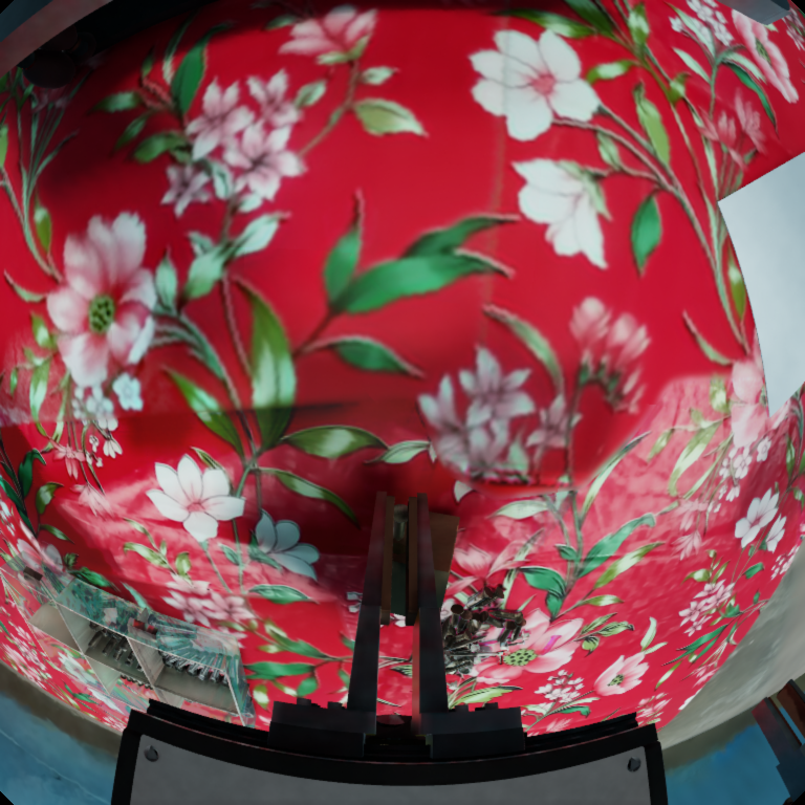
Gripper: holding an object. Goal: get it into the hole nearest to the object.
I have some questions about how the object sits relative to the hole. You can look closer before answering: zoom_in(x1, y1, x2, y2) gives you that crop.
zoom_in(350, 470, 460, 580)
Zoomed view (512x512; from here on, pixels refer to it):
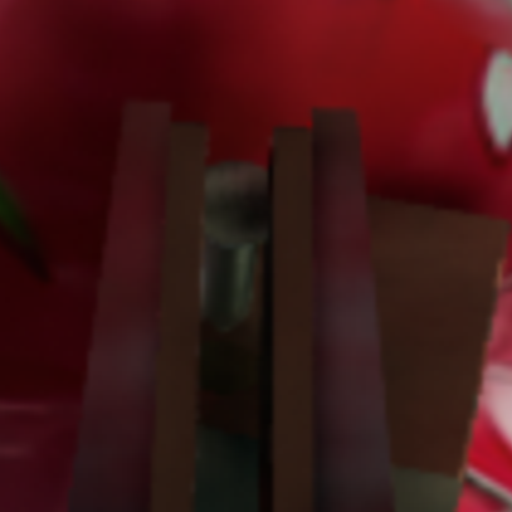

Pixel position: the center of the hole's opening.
(220, 366)

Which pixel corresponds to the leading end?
(222, 330)

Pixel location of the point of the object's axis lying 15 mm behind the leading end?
(230, 254)

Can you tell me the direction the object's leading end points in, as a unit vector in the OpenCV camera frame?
[-0.05, 0.73, 0.68]

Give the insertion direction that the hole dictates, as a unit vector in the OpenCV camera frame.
[-0.09, 0.95, 0.29]

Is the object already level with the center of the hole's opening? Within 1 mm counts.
yes

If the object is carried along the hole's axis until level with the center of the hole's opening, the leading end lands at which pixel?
(222, 335)

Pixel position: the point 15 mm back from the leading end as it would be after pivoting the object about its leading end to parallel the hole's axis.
(237, 199)

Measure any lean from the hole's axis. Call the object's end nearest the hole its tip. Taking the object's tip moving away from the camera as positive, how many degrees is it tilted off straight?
26.1°

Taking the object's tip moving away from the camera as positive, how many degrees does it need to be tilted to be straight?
-26.1°

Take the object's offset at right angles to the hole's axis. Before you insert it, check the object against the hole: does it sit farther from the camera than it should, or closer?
Farther
